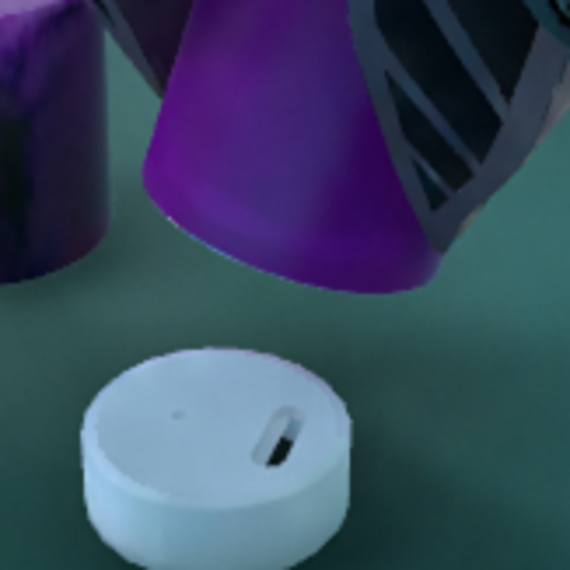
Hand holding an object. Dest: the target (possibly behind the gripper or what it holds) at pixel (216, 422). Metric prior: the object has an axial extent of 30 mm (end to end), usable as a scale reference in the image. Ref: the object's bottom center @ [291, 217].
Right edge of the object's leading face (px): [440, 260]
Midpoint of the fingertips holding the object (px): [360, 110]
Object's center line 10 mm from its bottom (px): [327, 113]
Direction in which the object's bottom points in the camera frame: [-0.30, 0.86, 0.41]
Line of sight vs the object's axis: 68°
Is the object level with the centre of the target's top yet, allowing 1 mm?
No
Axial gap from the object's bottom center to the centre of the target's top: 13 mm
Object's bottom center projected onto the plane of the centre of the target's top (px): [289, 336]
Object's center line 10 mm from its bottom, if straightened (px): [293, 115]
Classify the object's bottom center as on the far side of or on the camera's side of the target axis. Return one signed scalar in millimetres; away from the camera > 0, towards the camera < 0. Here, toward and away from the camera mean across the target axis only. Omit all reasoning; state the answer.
13
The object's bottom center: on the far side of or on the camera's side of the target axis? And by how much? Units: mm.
13 mm to the far side
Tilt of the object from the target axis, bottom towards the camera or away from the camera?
Towards
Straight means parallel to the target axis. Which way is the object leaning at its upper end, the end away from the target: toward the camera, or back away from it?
Back away from it
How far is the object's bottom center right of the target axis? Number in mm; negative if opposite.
6
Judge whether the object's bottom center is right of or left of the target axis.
Right
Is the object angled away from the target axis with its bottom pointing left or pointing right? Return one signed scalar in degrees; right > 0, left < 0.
-17
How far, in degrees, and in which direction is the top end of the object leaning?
17° to the right
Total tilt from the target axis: 19°
